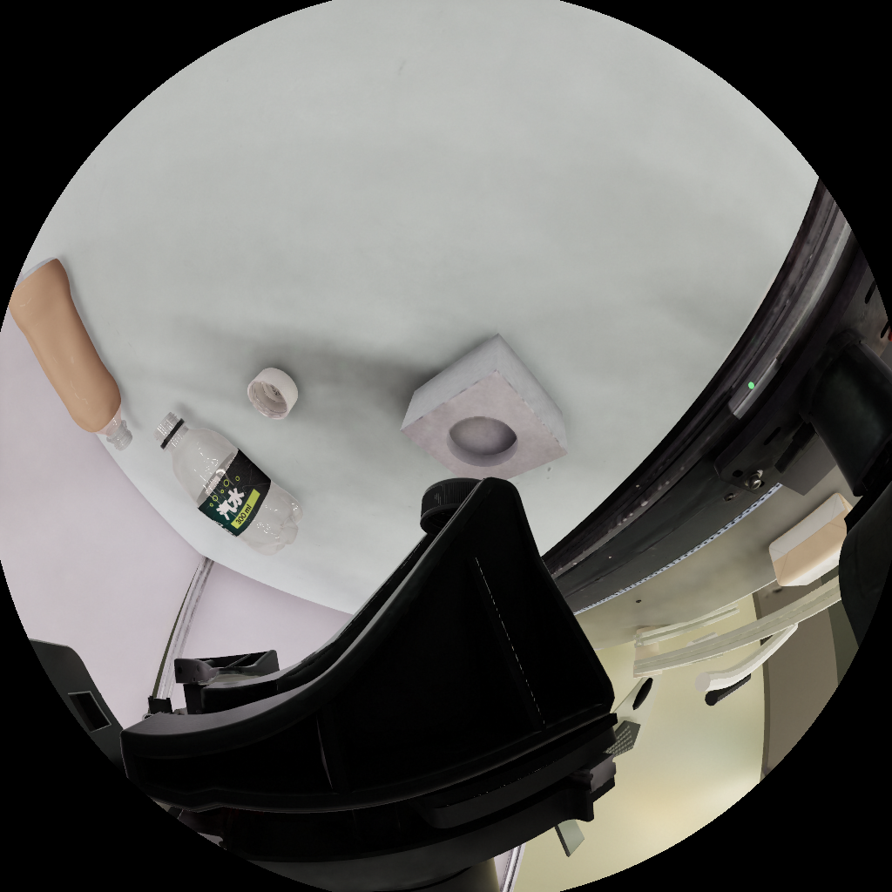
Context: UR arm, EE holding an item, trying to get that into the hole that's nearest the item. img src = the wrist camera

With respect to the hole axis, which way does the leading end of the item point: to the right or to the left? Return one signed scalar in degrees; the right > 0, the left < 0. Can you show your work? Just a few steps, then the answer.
Leading end at [461, 495]
10 mm back along its center line: [461, 519]
If it were straight, that would be at [457, 518]
The difference has a component of 4.0 px to the right
At about 2.76 px/mm, that's 4.0 / 2.76 = 1.4 mm
Its rear end leans asin(1.4 / 10) = 8° that way, so its leading end points to the left
Final answer: -8
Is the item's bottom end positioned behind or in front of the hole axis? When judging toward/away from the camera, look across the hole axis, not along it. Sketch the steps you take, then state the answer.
Leading end at [461, 495], hole at [481, 443]
Gap along the axis ≈ 30.7 mm
Pushed straight in, it lands at [469, 438]
Its miss has a component of 3.9 px toward the viewer
Scale that way ≈ 1.56 px/mm
Offset = 3.9 / 1.56 = 2.5 mm
Final answer: in front
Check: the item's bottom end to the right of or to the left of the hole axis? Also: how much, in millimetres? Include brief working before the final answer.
Leading end at [461, 495], hole at [481, 443]
Gap along the axis ≈ 30.7 mm
Pushed straight in, it lands at [469, 438]
Its miss has a component of 12.7 px to the left
Scale that way ≈ 2.25 px/mm
Offset = 12.7 / 2.25 = 5.6 mm
Final answer: 5.6 mm left
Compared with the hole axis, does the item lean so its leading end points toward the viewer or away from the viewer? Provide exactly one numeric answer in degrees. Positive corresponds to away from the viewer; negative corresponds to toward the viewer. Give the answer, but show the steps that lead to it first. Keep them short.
If it were straight, the item would be seen about 56° from end-on
It's seen about 62° from end-on
Its rear end leans 62 - 56 = 6° away from the viewer, so its leading end points toward the viewer
Final answer: -6
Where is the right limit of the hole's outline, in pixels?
[517, 448]
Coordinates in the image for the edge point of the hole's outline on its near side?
[485, 416]
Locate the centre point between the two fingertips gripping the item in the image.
[451, 505]
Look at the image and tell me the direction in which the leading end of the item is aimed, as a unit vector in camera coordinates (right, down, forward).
[0.01, -0.79, 0.61]
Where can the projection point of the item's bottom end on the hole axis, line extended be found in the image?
[475, 501]
